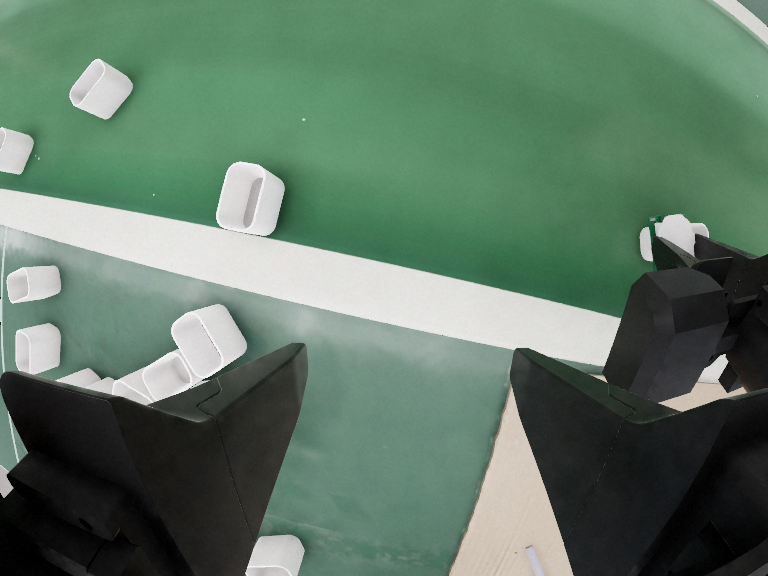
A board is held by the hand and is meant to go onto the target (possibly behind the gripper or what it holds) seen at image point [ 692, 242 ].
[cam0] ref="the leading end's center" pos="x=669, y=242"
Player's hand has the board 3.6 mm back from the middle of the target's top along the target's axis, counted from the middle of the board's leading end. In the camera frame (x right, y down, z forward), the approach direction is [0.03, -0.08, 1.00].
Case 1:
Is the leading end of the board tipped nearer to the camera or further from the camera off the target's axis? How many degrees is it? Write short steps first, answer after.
If it were straight, the board would be seen about 42° from end-on
It's seen about 43° from end-on
Its rear end leans 43 - 42 = 1° further from the camera, so its leading end points nearer to the camera
So: nearer, 1°
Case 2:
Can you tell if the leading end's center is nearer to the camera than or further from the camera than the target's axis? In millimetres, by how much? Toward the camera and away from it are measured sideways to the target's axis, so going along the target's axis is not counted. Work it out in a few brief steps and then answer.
Leading end at x=669, y=242, target at x=692, y=242
Gap along the axis ≈ 3.6 mm
Pushed straight on, it lands at x=665, y=242
Its miss has a component of 26.2 px nearer to the camera
Scale that way ≈ 0.92 px/mm
Offset = 26.2 / 0.92 = 28.5 mm
So: nearer, 28.5 mm
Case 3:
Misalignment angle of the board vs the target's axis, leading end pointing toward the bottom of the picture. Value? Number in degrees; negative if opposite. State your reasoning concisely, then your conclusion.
Leading end at x=669, y=242
10 mm back along its center line: x=678, y=242
If it were straight, that would be at x=678, y=242
The difference has a component of 0.2 px toward the bottom of the picture
At about 1.52 px/mm, that's 0.2 / 1.52 = 0.1 mm
Its rear end leans asin(0.1 / 10) = 1° that way, so its leading end points toward the top of the picture
So: -1
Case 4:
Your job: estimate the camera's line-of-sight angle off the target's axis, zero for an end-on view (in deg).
46°
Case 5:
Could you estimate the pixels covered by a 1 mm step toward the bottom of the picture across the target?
1.4
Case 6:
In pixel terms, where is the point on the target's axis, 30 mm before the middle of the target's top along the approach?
x=720, y=241
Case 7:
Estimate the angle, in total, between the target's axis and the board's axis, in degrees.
1°
